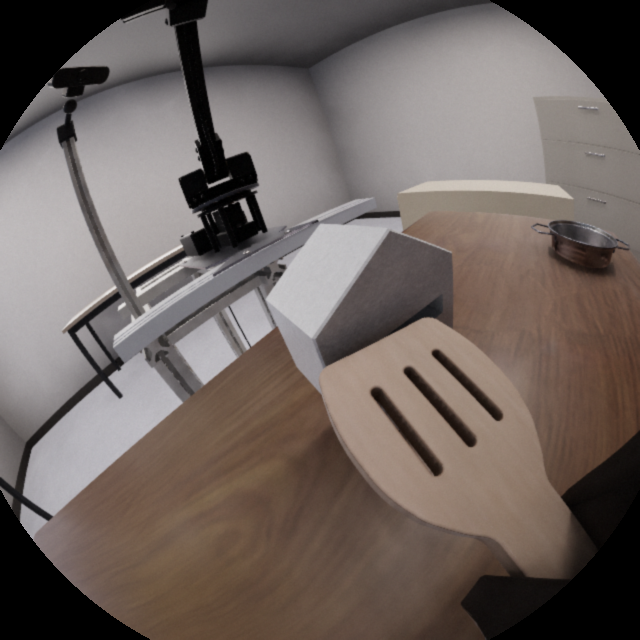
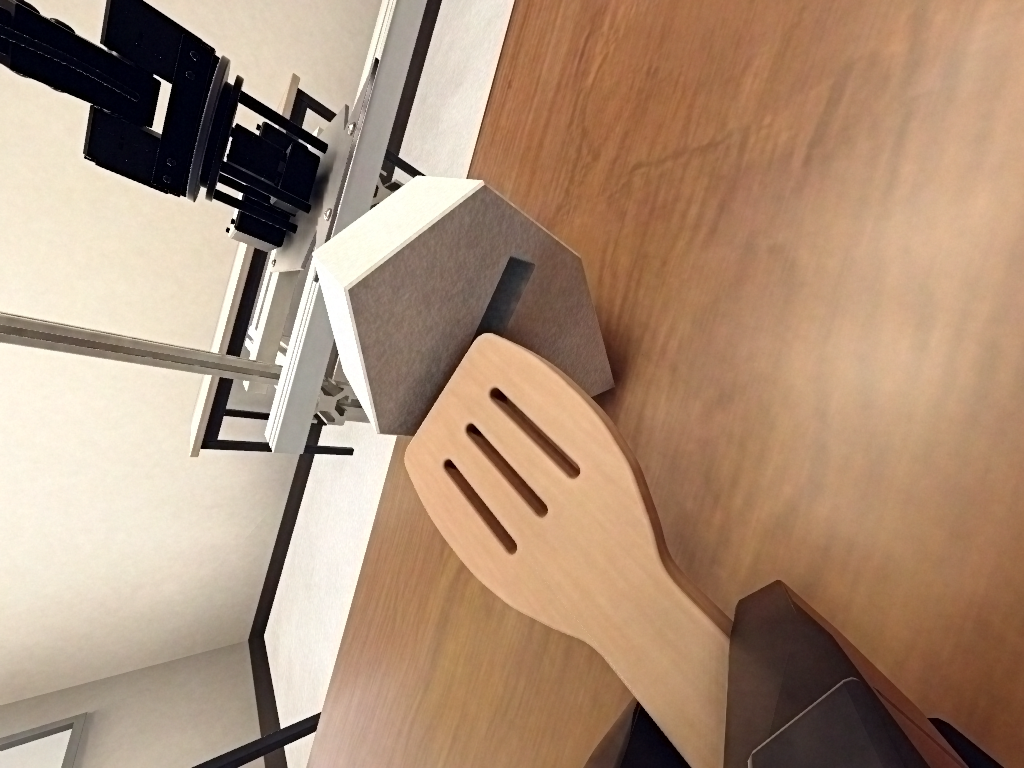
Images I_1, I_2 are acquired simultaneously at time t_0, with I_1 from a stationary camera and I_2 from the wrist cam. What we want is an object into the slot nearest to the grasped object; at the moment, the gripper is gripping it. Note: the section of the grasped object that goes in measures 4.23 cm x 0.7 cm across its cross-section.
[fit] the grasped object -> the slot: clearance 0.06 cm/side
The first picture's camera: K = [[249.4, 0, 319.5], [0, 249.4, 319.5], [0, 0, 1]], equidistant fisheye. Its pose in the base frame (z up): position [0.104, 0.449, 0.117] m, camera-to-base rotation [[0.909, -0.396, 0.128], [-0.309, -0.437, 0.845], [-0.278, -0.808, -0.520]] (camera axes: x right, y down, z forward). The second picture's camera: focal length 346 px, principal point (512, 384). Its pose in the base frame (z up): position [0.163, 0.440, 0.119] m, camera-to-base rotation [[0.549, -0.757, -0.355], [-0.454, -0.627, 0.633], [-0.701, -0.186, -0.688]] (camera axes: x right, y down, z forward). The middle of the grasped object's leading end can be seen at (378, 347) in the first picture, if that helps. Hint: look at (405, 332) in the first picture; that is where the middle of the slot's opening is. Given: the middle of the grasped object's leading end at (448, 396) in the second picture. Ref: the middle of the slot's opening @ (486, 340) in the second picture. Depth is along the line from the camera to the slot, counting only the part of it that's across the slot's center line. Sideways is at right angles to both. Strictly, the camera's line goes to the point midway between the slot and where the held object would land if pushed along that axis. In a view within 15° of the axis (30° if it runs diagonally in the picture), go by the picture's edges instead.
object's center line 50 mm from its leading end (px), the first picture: (506, 497)
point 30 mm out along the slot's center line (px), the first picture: (484, 375)
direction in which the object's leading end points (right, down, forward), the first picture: [-0.43, -0.57, 0.70]
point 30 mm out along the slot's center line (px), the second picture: (567, 396)
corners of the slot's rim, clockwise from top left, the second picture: (513, 250), (536, 264), (464, 416), (439, 412)
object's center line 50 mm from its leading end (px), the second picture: (614, 580)
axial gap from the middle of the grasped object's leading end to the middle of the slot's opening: 0.0047 m
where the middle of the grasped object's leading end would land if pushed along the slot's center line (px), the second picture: (440, 387)
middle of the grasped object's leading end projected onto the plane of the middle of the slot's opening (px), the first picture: (367, 340)
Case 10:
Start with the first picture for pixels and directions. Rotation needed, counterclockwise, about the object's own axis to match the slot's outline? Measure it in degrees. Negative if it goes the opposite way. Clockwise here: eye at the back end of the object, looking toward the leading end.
+4
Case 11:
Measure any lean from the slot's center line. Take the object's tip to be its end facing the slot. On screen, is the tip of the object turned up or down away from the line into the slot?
up
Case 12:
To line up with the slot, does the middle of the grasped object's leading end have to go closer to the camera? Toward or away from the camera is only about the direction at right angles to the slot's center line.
no
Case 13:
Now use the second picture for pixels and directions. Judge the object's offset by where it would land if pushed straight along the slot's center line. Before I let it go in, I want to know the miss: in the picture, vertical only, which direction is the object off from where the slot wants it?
Down
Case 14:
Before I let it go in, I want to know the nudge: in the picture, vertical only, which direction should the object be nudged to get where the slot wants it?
Up
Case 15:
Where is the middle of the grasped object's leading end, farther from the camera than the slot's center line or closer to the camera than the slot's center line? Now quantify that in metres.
closer, 0.0010 m
